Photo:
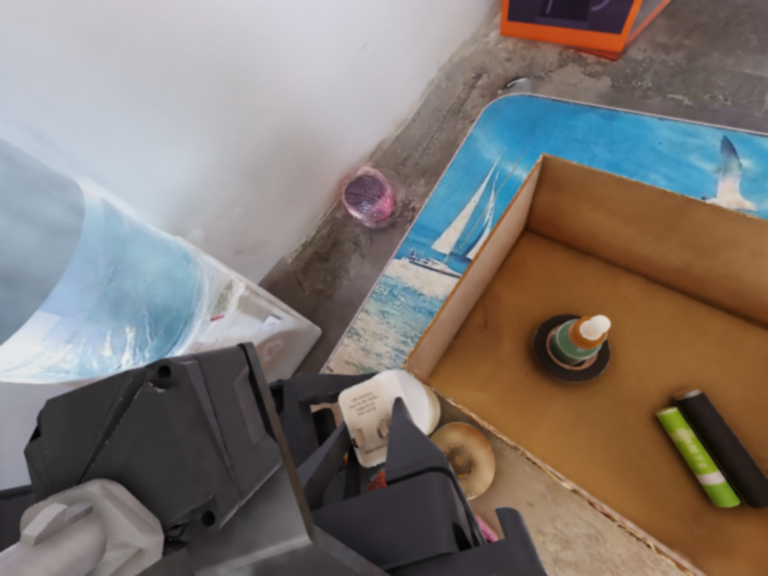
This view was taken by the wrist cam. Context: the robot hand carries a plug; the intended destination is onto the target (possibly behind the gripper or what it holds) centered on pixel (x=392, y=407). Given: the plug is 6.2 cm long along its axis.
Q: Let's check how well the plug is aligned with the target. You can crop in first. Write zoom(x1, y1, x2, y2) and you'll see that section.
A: zoom(330, 330, 460, 460)
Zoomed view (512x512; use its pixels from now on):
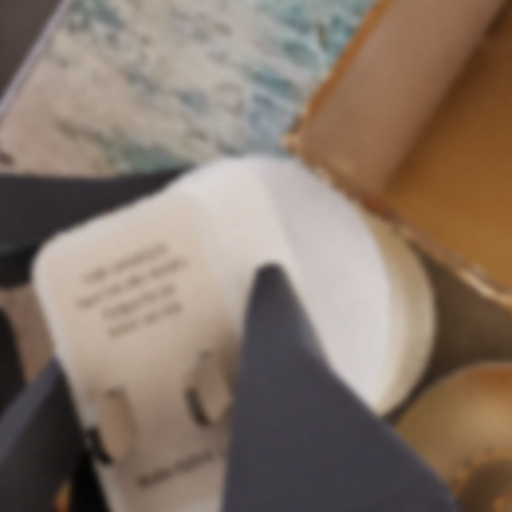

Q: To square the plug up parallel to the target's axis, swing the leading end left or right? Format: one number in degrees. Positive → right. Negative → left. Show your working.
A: Leading end at (229, 302)
50 mm back along its center line: (156, 366)
If it were straight, that would be at (141, 289)
The difference has a component of 14.4 px right
At about 7.5 px/mm, that's 14.4 / 7.5 = 1.9 mm
Its back end leans asin(1.9 / 50) = 2° that way, so its leading end points left
So: 2

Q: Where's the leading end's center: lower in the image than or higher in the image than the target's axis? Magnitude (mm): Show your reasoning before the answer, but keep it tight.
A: Leading end at (229, 302), target at (246, 303)
Gap along the axis ≈ 14.1 mm
Pushed straight on, it lands at (247, 304)
Its miss has a component of 1.0 px toward the bottom of the picture
Scale that way ≈ 6.1 px/mm
Offset = 1.0 / 6.1 = 0.2 mm
So: Lower, 0.2 mm

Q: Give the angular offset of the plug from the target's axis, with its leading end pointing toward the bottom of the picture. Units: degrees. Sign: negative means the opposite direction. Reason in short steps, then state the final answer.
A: Leading end at (229, 302)
50 mm back along its center line: (156, 366)
If it were straight, that would be at (141, 289)
The difference has a component of 76.1 px toward the bottom of the picture
At about 8.39 px/mm, that's 76.1 / 8.39 = 9.1 mm
Its back end leans asin(9.1 / 50) = 10° that way, so its leading end points toward the top of the picture
So: -10
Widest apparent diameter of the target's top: 306 px
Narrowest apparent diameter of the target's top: 278 px
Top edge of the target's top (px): (244, 156)
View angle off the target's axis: 12 degrees
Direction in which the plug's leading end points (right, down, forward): [0.20, 0.19, 0.96]
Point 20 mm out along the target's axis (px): (219, 299)
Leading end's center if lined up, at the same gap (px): (227, 301)
